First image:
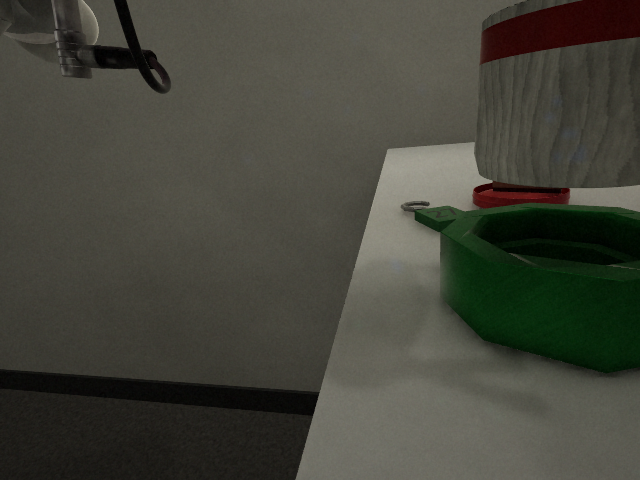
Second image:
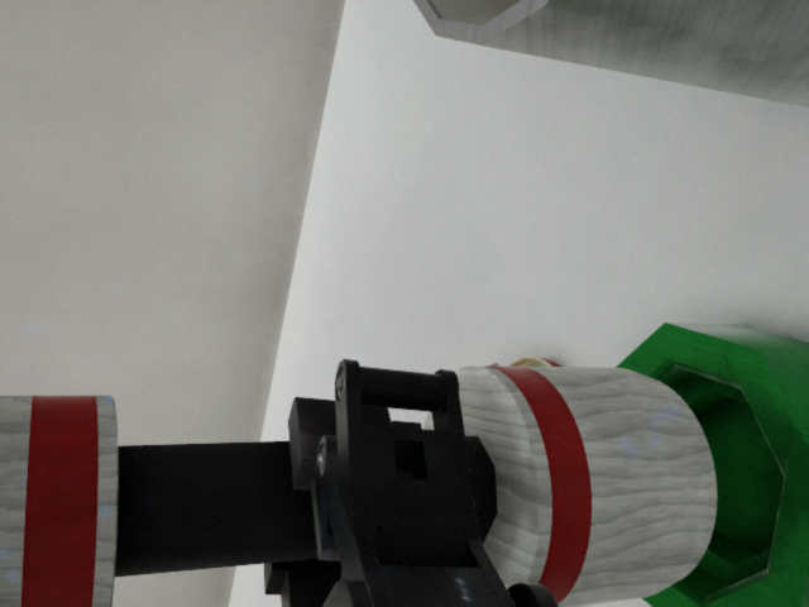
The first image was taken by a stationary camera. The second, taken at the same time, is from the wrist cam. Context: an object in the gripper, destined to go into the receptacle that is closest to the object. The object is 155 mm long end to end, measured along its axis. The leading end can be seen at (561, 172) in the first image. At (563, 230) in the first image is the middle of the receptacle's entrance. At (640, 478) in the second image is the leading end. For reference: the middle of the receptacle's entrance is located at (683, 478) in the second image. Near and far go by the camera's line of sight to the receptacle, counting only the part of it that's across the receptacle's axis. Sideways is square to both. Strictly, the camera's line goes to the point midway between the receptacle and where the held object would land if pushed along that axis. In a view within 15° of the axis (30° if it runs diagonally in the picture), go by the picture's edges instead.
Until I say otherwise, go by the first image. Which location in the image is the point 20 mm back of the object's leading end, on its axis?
(571, 106)
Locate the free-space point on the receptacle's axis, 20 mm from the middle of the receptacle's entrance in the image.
(571, 173)
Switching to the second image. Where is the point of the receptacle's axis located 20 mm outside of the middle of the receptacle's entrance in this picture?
(622, 483)
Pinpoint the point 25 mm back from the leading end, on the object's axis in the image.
(552, 483)
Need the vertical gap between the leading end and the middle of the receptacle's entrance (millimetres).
21.5 mm
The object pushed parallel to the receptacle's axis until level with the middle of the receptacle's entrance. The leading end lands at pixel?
(707, 472)
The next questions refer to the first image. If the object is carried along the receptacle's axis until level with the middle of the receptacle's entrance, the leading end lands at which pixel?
(554, 236)
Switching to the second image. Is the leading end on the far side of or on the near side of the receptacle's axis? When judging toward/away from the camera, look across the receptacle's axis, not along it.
near side
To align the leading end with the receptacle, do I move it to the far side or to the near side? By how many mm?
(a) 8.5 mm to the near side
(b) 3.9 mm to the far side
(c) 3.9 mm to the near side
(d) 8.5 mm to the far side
d
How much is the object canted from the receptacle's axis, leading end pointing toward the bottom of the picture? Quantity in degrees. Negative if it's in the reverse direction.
1
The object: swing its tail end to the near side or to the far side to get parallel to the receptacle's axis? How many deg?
near side, 1°
